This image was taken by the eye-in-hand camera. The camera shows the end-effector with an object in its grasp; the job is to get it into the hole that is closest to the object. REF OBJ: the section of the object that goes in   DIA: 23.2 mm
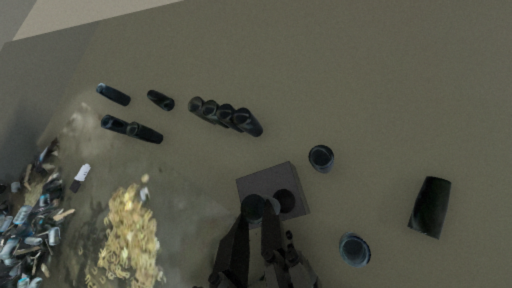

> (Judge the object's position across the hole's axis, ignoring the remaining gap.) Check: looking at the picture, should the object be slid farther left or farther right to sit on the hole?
Farther right

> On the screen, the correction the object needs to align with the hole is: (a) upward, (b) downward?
(a) upward

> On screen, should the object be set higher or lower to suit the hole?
higher
